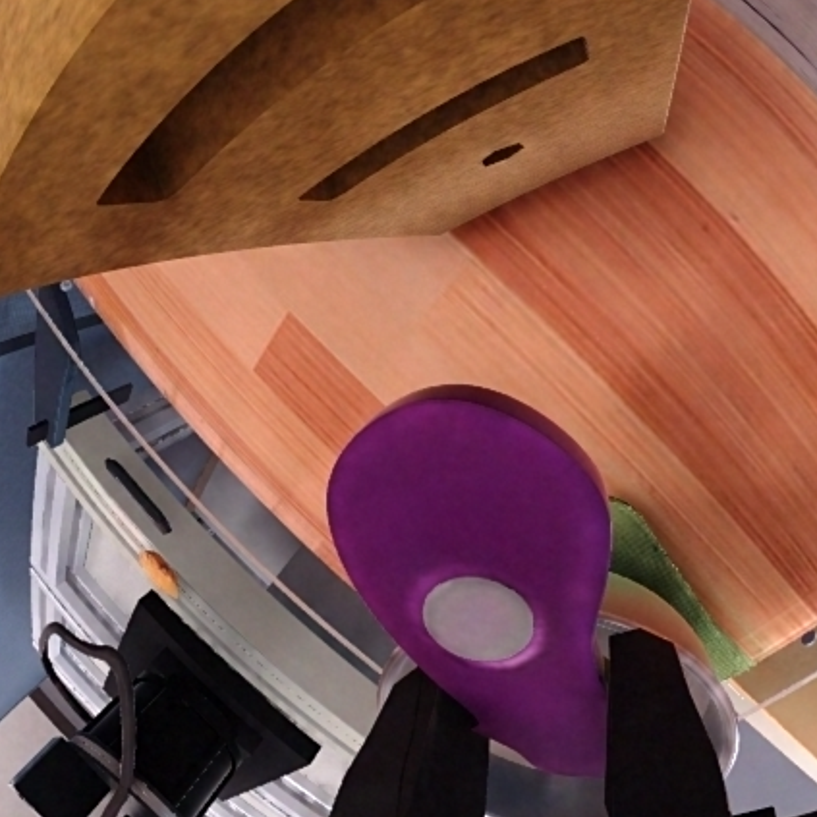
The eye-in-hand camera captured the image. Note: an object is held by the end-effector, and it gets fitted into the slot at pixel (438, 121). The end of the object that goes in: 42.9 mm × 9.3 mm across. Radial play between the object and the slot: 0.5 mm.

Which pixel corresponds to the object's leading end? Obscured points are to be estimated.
(401, 399)

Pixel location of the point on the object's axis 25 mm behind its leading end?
(475, 545)

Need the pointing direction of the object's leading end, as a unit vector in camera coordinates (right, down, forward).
[-0.40, -0.87, -0.30]

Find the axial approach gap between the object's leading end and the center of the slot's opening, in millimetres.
33 mm

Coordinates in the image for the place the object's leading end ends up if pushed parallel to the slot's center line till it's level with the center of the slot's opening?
(303, 195)

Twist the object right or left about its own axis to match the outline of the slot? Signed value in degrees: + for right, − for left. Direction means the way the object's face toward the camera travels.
-6

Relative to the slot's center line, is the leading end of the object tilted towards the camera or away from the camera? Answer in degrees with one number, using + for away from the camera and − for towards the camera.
-3

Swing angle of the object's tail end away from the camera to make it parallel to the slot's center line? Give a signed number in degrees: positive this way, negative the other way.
-3

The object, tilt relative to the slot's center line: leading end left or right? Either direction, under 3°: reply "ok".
ok

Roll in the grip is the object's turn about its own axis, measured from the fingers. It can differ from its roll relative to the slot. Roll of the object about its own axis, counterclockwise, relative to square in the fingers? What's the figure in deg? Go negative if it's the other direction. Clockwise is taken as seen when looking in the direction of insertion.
-3

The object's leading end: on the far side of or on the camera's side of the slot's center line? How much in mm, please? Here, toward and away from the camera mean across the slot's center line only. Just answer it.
far side, 4 mm

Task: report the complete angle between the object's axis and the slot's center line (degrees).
3°
